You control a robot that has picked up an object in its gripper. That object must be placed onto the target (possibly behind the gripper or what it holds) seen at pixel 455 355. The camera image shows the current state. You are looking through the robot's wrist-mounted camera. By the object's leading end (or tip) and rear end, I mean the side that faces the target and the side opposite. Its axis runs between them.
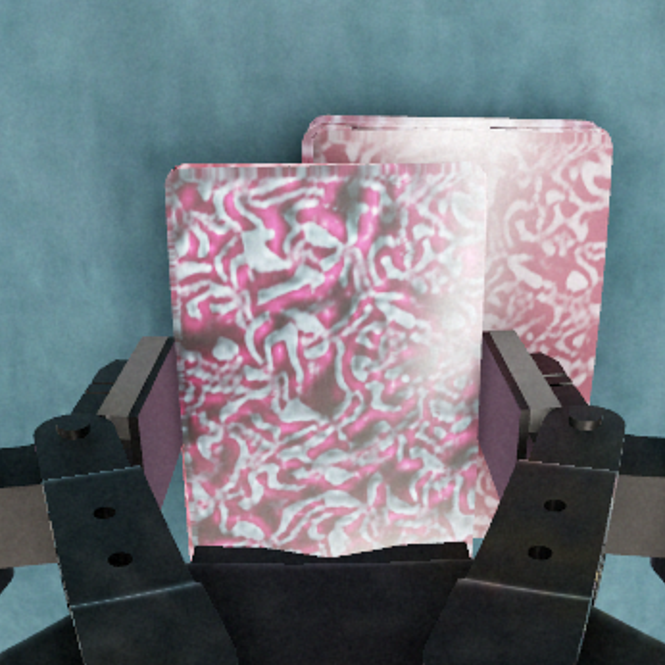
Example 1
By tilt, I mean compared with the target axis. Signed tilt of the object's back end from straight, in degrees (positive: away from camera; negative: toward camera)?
-2°
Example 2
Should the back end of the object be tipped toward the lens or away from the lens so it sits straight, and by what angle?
Away from the lens, 2°
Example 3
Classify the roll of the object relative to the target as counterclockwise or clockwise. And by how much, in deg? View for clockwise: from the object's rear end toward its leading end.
1° counterclockwise
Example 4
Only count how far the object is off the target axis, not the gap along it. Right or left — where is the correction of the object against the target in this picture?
Right
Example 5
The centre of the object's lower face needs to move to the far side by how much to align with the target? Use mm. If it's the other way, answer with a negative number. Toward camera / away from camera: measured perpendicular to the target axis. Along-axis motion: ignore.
-1.5
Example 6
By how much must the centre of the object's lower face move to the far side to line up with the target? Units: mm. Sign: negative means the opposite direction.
-1.5
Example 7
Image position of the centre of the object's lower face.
(328, 395)
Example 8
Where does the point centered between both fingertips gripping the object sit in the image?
(329, 387)
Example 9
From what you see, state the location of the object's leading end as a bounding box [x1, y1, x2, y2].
[169, 164, 487, 576]
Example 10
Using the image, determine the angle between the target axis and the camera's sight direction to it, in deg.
24
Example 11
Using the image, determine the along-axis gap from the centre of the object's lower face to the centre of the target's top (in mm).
5.2
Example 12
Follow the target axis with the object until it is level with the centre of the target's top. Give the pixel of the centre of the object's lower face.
(328, 384)
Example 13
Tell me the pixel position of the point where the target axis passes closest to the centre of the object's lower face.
(459, 365)
